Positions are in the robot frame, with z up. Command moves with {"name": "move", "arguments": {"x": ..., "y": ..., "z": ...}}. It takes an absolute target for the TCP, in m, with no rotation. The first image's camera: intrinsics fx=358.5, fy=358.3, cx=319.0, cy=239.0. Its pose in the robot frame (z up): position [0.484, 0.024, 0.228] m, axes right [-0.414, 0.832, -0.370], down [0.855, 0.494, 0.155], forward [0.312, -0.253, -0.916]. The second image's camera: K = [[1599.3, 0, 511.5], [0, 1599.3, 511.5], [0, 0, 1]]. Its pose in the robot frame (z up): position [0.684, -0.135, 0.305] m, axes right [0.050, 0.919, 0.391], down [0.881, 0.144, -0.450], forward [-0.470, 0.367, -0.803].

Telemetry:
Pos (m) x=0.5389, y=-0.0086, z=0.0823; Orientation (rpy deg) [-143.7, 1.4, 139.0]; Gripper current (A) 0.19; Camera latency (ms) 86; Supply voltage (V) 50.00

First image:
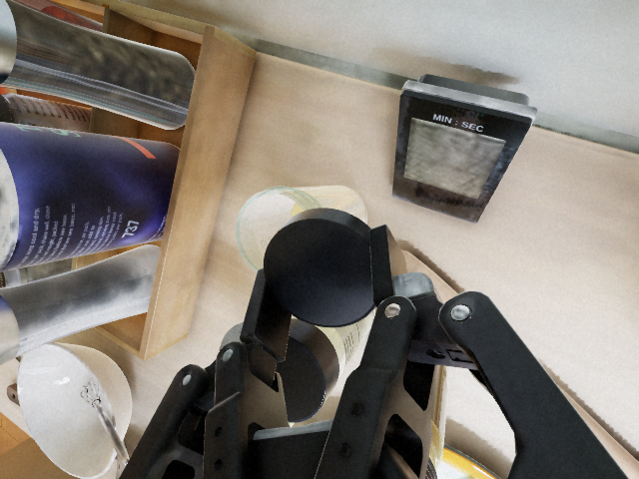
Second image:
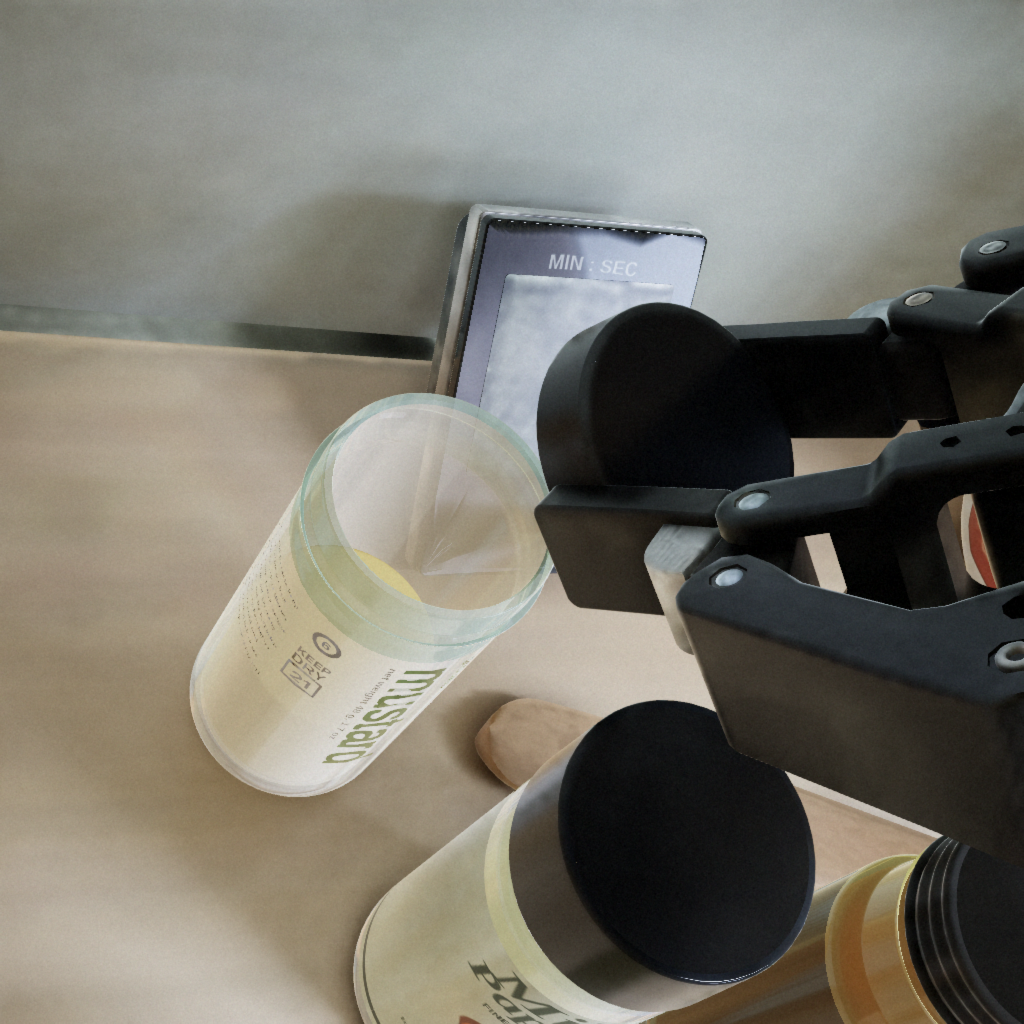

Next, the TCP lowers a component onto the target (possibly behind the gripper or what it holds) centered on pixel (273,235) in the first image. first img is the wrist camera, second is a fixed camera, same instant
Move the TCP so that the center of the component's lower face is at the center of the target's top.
{"name": "move", "arguments": {"x": 0.5469, "y": -0.0429, "z": 0.0684}}
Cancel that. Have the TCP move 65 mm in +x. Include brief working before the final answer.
Now at x=0.5389, y=-0.0086, z=0.0823
Move by x=0.0650, y=0.0000, z=0.0000
x: 0.5389 + 0.0650 = 0.6039
y: -0.0086 + 0.0000 = -0.0086
z: 0.0823 + 0.0000 = 0.0823
So: {"name": "move", "arguments": {"x": 0.6039, "y": -0.0086, "z": 0.0823}}
